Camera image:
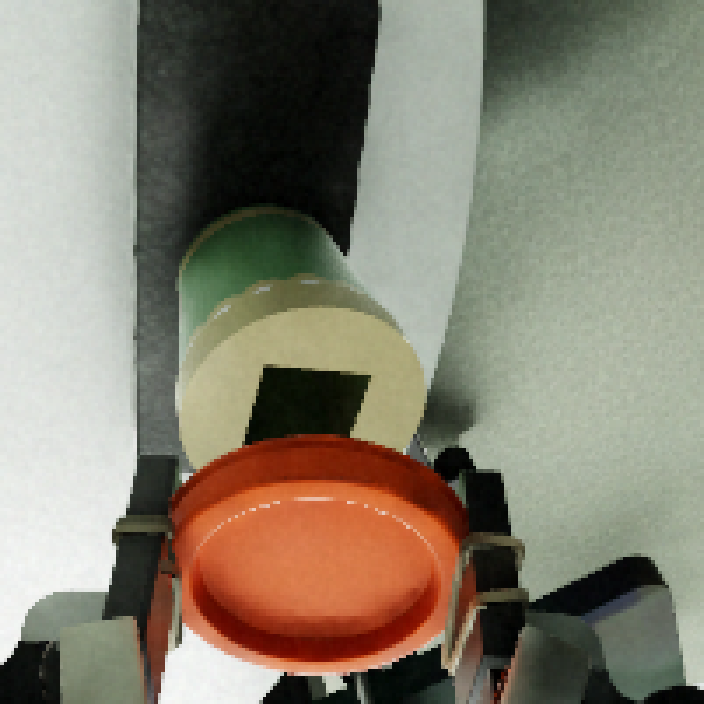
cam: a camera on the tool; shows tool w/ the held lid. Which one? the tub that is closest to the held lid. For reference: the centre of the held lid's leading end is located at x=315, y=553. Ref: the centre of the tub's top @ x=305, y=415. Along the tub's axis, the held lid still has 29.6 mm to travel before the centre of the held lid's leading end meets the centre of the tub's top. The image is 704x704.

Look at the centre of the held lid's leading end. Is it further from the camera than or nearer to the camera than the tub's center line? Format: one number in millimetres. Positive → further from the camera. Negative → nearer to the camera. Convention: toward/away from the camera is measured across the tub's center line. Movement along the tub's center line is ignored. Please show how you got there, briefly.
Leading end at x=315, y=553, tub at x=305, y=415
Gap along the axis ≈ 29.6 mm
Pushed straight on, it lands at x=280, y=438
Its miss has a component of 14.8 px further from the camera
Scale that way ≈ 4.08 px/mm
Offset = 14.8 / 4.08 = 3.6 mm
So: +3.6
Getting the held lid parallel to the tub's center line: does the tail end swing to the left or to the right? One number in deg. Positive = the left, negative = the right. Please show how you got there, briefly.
Leading end at x=315, y=553
10 mm back along its center line: x=315, y=601
If it were straight, that would be at x=329, y=599
The difference has a component of 14.6 px to the left
At about 6.39 px/mm, that's 14.6 / 6.39 = 2.3 mm
Its tail end leans asin(2.3 / 10) = 13° that way, so its leading end points to the right
So: -13
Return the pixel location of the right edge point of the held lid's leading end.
x=473, y=529
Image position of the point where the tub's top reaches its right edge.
x=425, y=375
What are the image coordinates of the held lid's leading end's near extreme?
x=277, y=436
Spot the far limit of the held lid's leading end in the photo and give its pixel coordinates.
x=346, y=646
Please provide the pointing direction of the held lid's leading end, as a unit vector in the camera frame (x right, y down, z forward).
[0.06, -0.67, 0.74]
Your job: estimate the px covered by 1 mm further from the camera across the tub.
4.1
